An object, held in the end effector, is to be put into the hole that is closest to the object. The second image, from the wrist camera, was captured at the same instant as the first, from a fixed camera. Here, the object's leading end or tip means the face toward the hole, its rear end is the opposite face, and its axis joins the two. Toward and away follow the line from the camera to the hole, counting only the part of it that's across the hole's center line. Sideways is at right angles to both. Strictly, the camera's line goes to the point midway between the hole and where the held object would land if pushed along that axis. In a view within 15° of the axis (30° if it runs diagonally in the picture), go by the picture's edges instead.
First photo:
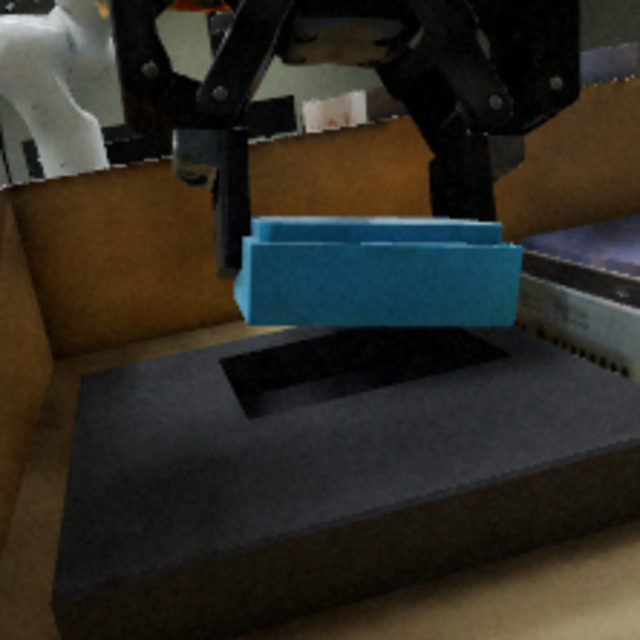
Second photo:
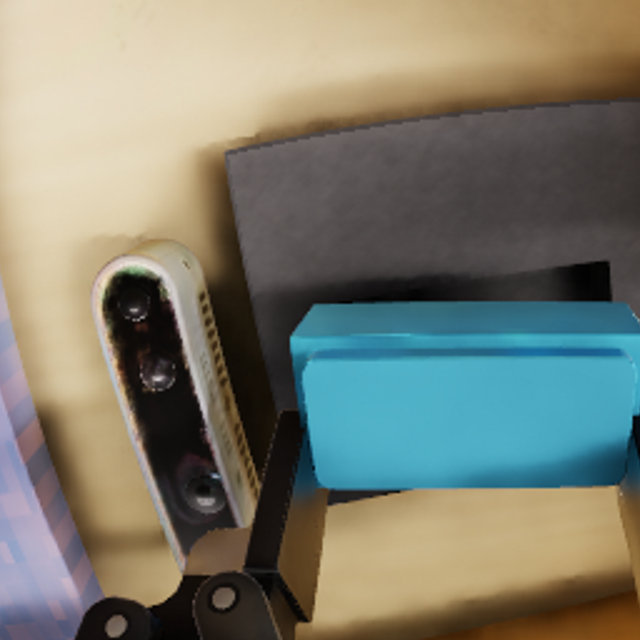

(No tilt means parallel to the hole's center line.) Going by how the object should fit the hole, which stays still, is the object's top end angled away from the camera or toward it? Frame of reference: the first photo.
The top end is angled 8 degrees away from the camera.
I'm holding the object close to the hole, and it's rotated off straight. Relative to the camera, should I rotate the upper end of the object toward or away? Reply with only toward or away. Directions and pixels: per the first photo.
toward
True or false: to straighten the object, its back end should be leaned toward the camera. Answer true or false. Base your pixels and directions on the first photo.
true
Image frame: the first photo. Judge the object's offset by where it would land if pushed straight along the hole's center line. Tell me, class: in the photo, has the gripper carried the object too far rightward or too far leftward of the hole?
It has carried it too far rightward.
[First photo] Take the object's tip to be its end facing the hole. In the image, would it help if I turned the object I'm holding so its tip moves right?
Yes
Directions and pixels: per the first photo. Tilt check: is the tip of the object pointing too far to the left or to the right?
left
